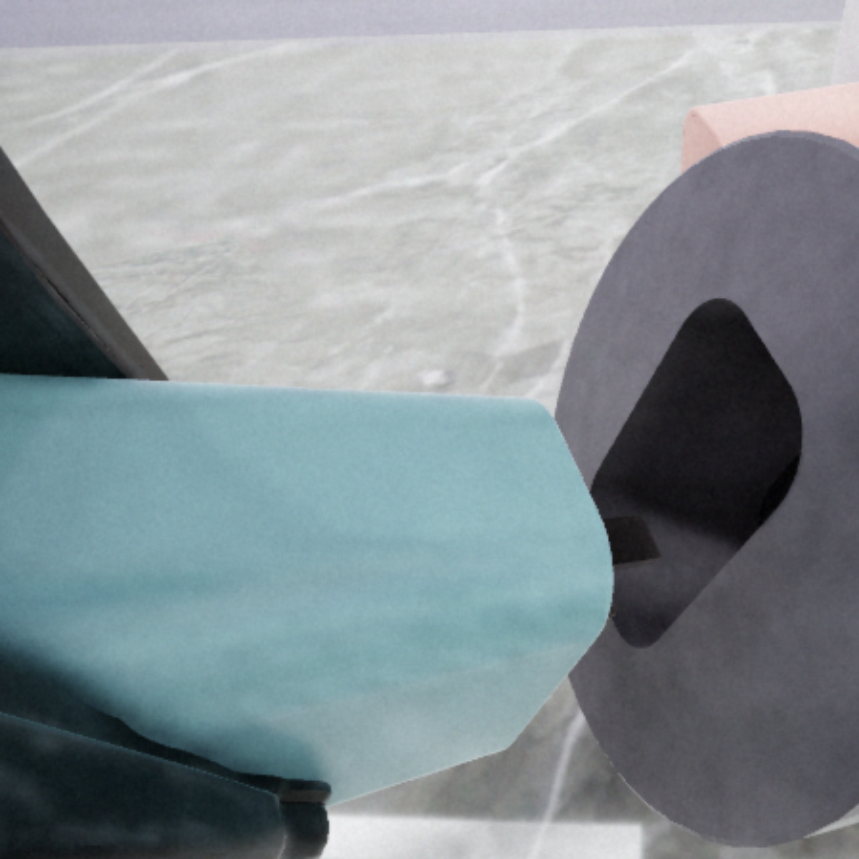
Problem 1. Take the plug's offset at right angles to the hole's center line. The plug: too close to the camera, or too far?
Too far

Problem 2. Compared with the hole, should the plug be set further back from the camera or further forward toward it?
Further forward

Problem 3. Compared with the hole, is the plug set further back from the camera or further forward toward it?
Further back

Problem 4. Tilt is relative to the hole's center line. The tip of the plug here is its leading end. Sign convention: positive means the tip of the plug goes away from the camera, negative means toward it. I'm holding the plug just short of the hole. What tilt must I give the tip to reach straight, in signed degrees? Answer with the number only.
-5

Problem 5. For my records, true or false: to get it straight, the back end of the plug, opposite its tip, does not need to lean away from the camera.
False

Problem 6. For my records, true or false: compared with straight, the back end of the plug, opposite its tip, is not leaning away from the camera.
True

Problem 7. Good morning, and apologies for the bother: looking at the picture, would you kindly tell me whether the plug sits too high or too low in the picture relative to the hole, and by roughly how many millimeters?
Too low, by 11 mm

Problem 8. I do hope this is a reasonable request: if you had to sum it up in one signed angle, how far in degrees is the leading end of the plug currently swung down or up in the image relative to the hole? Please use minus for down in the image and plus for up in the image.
+7°
